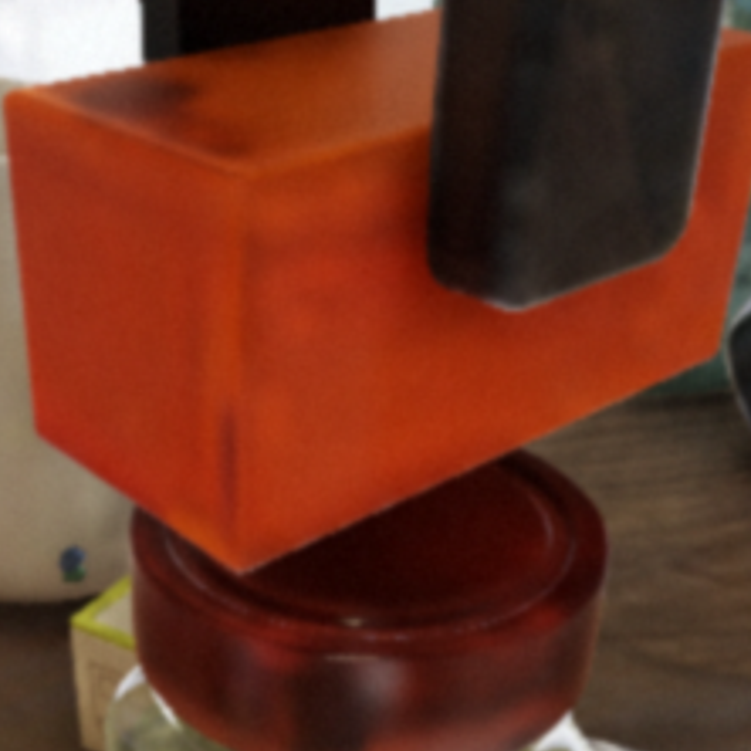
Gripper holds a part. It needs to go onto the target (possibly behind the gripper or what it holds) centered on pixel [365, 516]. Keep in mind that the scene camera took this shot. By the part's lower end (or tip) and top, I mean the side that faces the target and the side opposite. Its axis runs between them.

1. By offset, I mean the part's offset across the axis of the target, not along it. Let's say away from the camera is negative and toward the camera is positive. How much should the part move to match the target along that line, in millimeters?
+5.6 mm

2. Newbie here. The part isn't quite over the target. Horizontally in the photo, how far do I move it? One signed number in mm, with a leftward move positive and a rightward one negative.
+1.8 mm

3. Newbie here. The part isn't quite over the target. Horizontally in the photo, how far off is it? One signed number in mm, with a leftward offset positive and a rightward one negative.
-1.8 mm

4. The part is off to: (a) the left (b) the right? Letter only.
b
